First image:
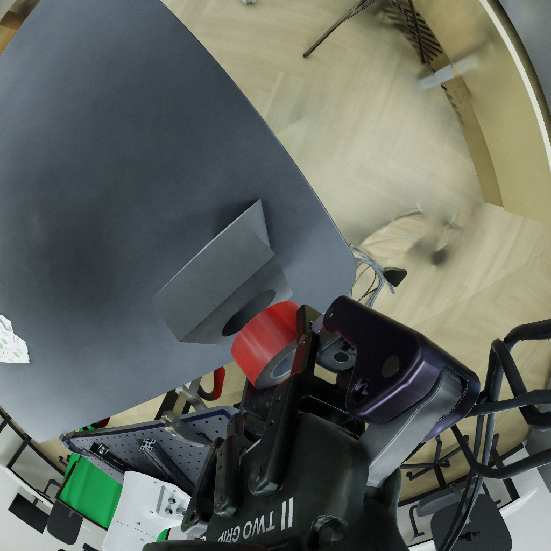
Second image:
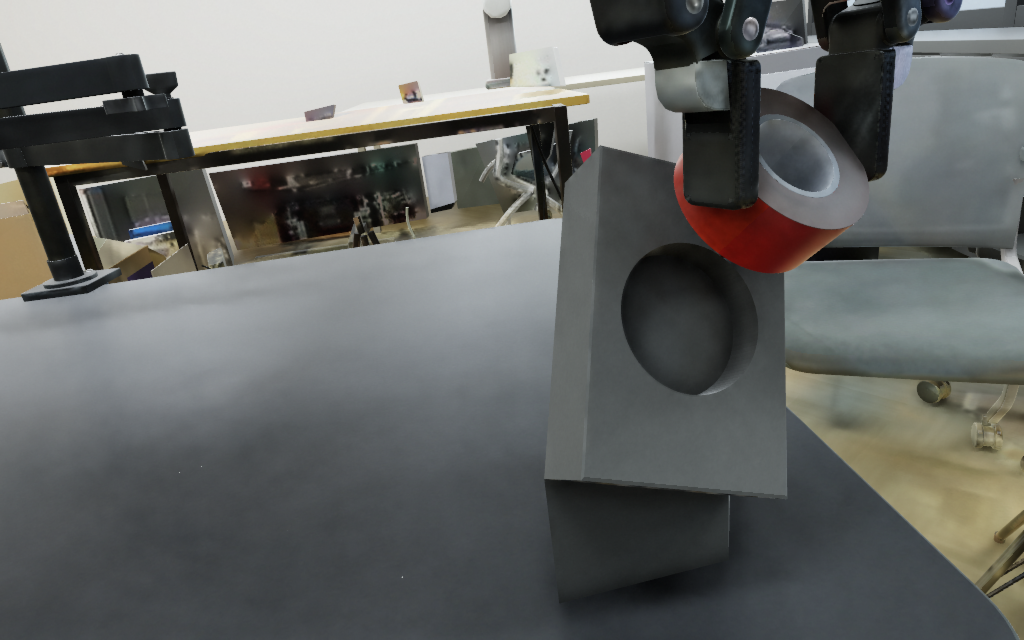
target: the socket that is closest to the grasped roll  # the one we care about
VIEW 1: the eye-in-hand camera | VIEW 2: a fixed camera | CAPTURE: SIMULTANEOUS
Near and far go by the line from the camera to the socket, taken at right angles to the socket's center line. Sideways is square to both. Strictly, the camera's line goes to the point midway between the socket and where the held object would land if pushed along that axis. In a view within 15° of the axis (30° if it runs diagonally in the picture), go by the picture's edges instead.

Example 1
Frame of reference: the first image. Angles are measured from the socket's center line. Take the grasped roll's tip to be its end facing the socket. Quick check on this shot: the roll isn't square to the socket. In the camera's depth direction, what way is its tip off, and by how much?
Away from the camera, 15°
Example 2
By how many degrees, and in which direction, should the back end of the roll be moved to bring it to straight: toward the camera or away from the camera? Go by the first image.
15°, away from the camera
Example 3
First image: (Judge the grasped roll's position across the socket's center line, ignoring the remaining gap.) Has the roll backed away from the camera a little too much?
No
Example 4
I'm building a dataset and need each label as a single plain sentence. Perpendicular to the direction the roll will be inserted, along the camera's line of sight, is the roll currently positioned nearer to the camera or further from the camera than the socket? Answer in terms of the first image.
It is positioned nearer to the camera.
